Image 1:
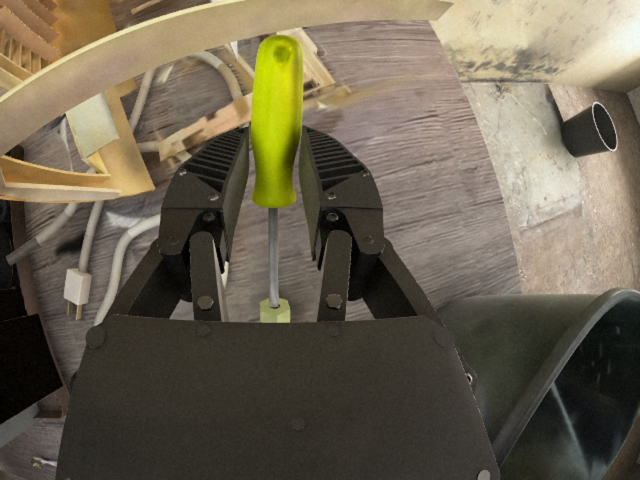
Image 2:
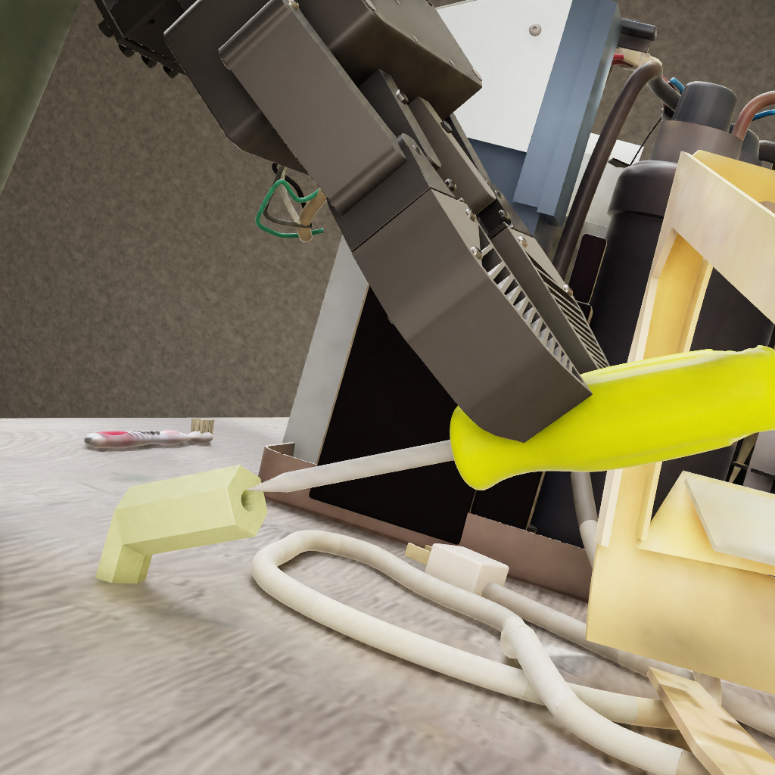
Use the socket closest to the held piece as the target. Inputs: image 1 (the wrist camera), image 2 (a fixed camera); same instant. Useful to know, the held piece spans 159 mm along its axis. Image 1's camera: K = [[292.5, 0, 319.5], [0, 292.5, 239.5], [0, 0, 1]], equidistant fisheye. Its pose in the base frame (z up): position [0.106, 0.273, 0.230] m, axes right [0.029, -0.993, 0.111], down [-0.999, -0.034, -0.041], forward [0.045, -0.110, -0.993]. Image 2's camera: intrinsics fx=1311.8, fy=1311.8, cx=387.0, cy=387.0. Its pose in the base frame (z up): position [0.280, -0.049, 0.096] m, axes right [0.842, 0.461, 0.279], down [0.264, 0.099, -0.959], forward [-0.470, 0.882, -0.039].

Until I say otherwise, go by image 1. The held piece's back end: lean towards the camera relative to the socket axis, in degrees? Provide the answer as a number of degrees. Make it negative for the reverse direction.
0

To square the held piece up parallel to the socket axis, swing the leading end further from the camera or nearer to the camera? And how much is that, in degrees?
0°

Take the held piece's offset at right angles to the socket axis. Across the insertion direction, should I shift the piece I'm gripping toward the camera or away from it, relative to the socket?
I should shift it away from the camera.

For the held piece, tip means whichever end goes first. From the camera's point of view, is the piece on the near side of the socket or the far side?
The near side.

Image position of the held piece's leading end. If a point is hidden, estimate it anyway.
(273, 306)

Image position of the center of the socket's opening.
(274, 305)

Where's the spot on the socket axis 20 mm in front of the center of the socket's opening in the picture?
(274, 280)

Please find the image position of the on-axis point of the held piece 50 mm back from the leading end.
(273, 236)

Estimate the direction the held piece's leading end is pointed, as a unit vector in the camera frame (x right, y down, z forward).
[-0.07, 0.91, 0.41]

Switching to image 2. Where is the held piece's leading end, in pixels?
(251, 489)

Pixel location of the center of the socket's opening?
(248, 500)

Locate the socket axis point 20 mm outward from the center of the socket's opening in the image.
(305, 489)

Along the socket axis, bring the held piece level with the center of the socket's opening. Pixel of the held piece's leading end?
(247, 490)

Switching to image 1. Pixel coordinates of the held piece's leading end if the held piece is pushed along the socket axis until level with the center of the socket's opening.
(274, 308)

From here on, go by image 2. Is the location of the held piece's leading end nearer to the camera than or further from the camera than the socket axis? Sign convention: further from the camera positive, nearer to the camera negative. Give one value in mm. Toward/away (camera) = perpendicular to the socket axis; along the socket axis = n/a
+0.7

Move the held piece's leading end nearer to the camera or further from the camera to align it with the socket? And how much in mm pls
nearer, 0.7 mm
